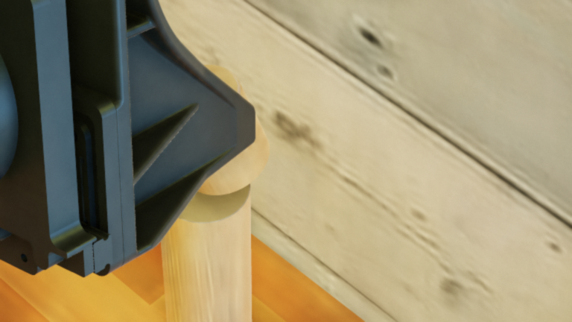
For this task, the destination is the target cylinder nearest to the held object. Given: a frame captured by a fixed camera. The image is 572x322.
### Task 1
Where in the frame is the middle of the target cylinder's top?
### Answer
(203,186)

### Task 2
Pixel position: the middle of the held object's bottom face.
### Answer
(226,158)

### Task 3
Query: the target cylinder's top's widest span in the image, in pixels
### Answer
94 px

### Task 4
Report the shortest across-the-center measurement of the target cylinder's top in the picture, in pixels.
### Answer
71 px

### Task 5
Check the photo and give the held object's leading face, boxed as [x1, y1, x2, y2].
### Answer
[183, 121, 269, 195]

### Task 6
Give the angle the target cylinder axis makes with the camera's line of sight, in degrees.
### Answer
40 degrees

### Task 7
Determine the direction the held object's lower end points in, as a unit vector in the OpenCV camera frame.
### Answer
[0.29, 0.59, 0.75]

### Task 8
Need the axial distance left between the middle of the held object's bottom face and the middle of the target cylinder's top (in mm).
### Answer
9.4 mm

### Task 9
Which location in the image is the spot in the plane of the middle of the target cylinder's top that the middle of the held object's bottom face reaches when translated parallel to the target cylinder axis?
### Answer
(226,177)

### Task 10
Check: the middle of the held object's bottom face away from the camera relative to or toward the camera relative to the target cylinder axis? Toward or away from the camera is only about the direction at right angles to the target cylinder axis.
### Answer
away

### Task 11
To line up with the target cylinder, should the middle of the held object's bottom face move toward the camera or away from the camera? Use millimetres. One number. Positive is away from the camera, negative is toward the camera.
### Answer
-3.5

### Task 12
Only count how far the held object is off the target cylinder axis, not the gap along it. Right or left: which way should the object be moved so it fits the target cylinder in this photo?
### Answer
left

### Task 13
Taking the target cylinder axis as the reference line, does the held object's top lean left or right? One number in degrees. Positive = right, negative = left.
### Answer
-17
